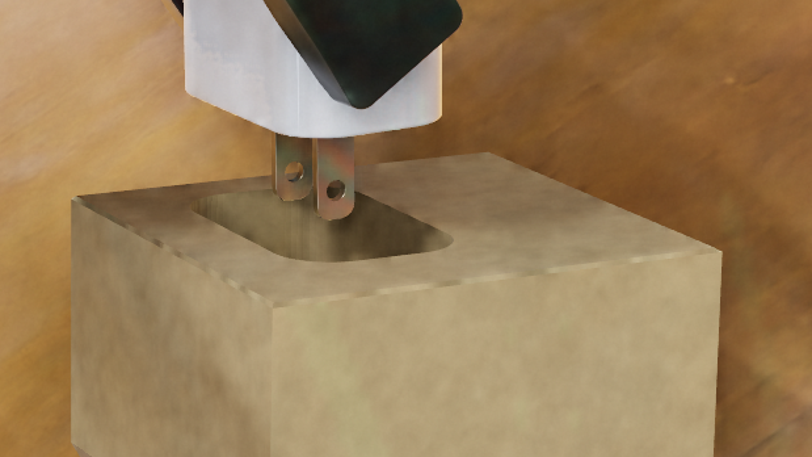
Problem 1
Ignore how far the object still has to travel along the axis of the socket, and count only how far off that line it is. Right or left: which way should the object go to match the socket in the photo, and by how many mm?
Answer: Right, 1.1 mm

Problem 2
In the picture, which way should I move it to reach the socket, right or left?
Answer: right

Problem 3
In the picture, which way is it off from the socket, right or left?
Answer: left
